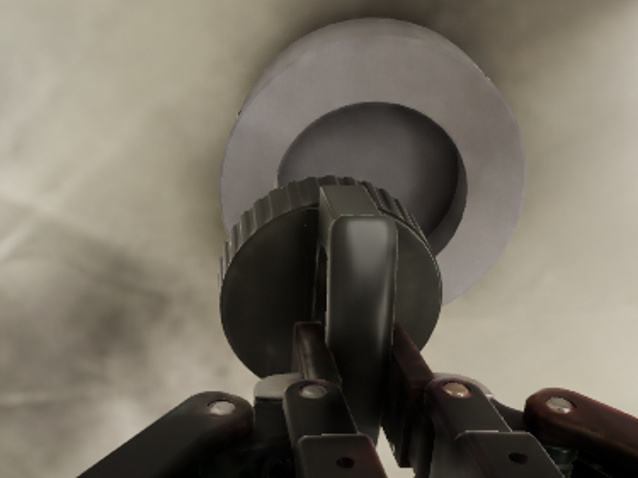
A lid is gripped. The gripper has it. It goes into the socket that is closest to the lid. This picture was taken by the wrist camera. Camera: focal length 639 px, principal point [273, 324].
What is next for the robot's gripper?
Tilt the lid's tail end 8° to the left, pivoting on its leading end. Move the lid 17.1 mm to the right and 10.5 mm toward the viewer. Then guide it straight in.
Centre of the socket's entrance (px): [368, 199]
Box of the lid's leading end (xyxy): [218, 174, 426, 362]
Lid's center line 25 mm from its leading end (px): [333, 314]
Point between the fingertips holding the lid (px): [344, 354]
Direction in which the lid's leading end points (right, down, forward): [-0.06, -0.51, 0.86]
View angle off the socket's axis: 22°
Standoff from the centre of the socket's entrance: 37.4 mm
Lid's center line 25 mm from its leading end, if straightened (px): [322, 317]
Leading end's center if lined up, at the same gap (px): [374, 244]
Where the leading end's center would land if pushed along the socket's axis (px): [324, 229]
